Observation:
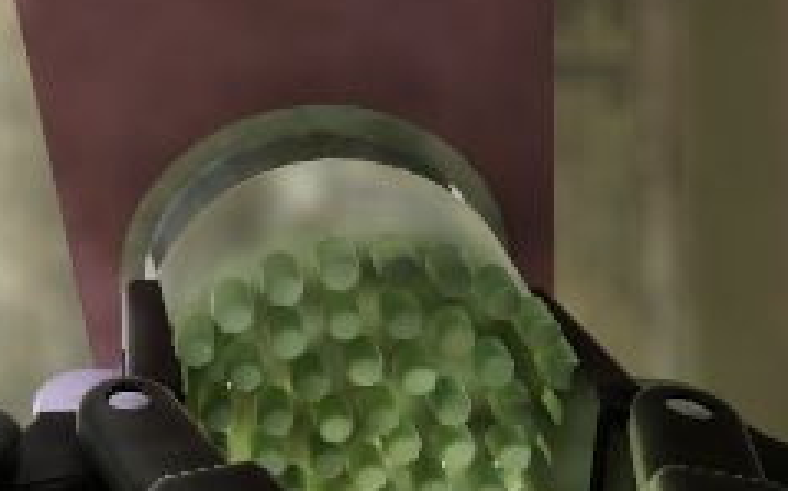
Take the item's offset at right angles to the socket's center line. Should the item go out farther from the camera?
Yes

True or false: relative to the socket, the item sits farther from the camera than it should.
False
